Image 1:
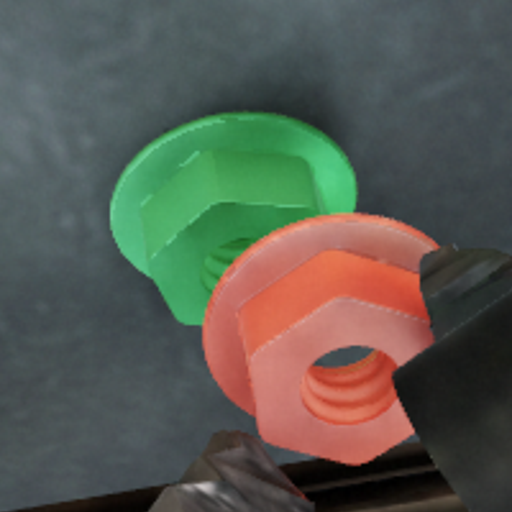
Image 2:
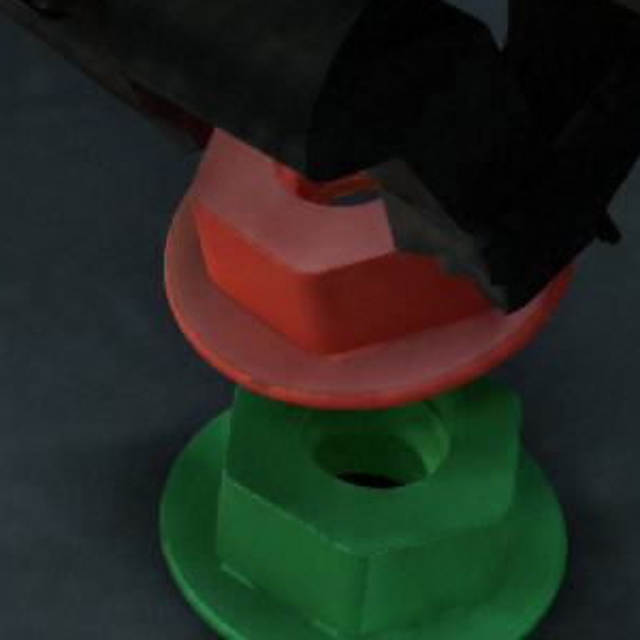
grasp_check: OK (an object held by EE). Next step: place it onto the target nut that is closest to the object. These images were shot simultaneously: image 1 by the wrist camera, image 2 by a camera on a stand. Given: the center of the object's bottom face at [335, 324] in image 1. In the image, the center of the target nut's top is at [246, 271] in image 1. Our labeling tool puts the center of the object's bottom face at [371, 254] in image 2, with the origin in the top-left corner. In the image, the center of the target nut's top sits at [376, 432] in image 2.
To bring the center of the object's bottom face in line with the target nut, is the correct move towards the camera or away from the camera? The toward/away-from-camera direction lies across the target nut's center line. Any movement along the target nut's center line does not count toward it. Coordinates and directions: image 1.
towards
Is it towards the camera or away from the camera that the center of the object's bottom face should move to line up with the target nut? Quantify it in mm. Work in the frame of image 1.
1.7 mm towards
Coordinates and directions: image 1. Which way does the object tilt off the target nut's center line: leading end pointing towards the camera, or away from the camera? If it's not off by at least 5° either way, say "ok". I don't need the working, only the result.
away
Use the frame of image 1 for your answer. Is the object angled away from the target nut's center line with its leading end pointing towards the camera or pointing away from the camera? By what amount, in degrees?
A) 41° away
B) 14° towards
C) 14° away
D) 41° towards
C
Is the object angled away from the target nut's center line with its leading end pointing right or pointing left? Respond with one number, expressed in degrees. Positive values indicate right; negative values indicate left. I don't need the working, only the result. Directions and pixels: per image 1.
0
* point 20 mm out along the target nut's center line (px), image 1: [268, 389]
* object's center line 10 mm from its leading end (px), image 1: [347, 372]
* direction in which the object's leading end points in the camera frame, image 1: [-0.10, -0.58, 0.81]
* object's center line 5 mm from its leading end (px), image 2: [362, 213]
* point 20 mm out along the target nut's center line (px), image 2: [397, 258]
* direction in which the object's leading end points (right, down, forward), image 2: [0.19, 0.70, 0.69]
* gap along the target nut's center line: 10.7 mm
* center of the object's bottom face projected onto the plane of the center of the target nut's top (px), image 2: [360, 344]
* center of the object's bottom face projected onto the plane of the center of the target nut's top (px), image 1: [321, 263]
